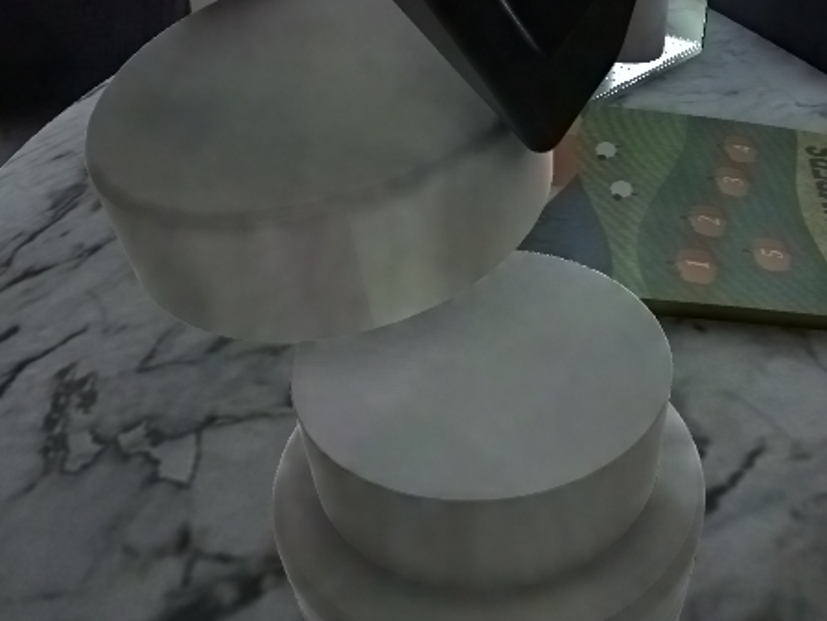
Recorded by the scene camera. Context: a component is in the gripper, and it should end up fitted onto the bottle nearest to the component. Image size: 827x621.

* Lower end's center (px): (335, 178)
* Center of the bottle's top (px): (481, 351)
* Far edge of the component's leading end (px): (335, 69)
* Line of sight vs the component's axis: 53°
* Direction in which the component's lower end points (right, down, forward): [-0.01, 0.57, 0.82]
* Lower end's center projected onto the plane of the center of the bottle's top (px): (351, 288)
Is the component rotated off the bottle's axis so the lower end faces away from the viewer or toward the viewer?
Away
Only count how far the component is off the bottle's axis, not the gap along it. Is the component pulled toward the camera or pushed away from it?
pushed
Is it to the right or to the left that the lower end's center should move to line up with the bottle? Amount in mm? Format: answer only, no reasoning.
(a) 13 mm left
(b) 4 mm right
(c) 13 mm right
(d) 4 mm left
c
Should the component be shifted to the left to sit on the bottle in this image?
No
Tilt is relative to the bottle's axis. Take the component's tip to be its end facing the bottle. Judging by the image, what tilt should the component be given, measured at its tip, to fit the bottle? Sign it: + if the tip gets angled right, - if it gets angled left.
-3°
